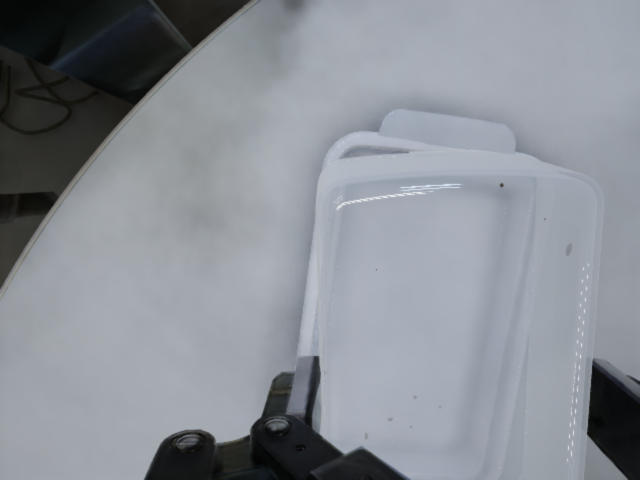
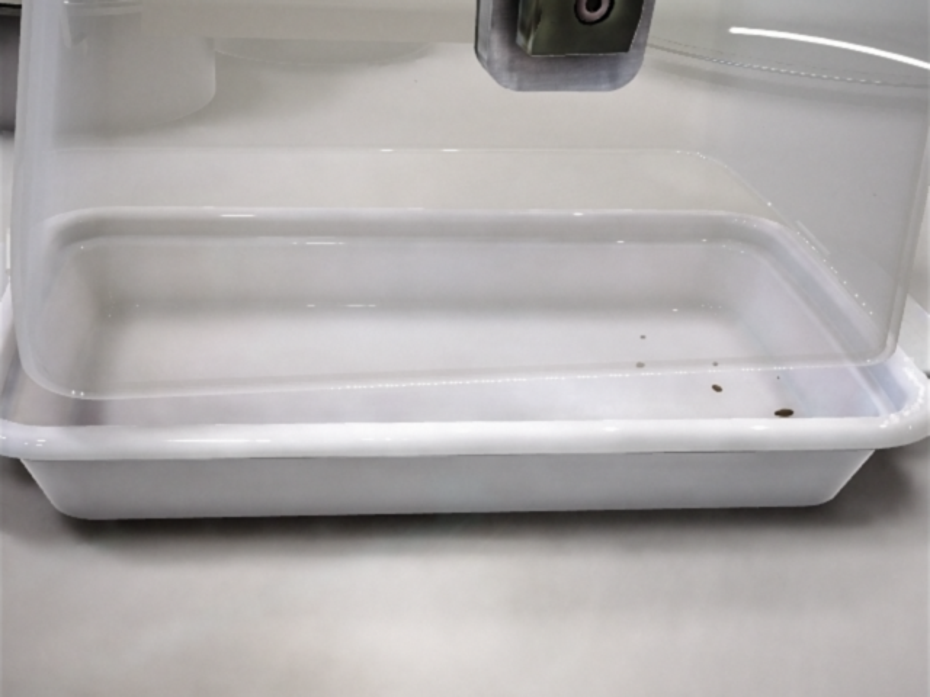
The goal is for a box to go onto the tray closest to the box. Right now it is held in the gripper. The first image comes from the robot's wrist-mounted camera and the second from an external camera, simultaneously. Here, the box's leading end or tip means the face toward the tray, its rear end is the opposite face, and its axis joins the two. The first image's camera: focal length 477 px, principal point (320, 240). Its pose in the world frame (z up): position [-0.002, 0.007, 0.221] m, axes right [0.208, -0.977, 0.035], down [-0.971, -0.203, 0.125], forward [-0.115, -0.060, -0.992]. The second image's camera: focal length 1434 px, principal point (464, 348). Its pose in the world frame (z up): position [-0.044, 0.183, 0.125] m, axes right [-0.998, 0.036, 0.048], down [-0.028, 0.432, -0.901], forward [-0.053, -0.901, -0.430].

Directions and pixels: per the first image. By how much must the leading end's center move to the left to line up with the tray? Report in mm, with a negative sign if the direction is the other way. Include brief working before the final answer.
Leading end at (425, 332), tray at (417, 326)
Gap along the axis ≈ 9.5 mm
Pushed straight on, it lands at (419, 325)
Its miss has a component of 1.8 px to the right
Scale that way ≈ 2.28 px/mm
Offset = 1.8 / 2.28 = 0.8 mm
=> 0.8
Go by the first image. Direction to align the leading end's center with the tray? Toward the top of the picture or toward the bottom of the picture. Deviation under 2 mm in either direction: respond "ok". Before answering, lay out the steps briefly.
Leading end at (425, 332), tray at (417, 326)
Gap along the axis ≈ 9.5 mm
Pushed straight on, it lands at (419, 325)
Its miss has a component of 0.6 px toward the top of the picture
Scale that way ≈ 2.22 px/mm
Offset = 0.6 / 2.22 = 0.3 mm
=> ok
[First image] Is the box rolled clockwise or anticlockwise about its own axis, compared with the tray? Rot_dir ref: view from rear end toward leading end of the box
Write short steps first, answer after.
Across its leading end, its midline runs from (321, 332) to (532, 332)
Matched to the tray, that would run from (322, 316) to (530, 348)
So it's rolled about 9° anticlockwise
=> Anticlockwise
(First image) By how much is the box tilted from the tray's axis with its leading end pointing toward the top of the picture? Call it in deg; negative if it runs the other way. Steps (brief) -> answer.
Leading end at (425, 332)
50 mm back along its center line: (447, 390)
If it were straight, that would be at (465, 383)
The difference has a component of 7.1 px toward the bottom of the picture
At about 3.05 px/mm, that's 7.1 / 3.05 = 2.3 mm
Its rear end leans asin(2.3 / 50) = 3° that way, so its leading end points toward the top of the picture
=> 3
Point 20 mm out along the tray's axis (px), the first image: (429, 341)
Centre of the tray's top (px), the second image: (443, 300)
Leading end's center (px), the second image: (443, 250)
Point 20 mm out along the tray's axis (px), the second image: (448, 196)
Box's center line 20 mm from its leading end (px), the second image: (456, 147)
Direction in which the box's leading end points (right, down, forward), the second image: [-0.12, 0.85, 0.52]
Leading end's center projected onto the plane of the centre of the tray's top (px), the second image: (441, 299)
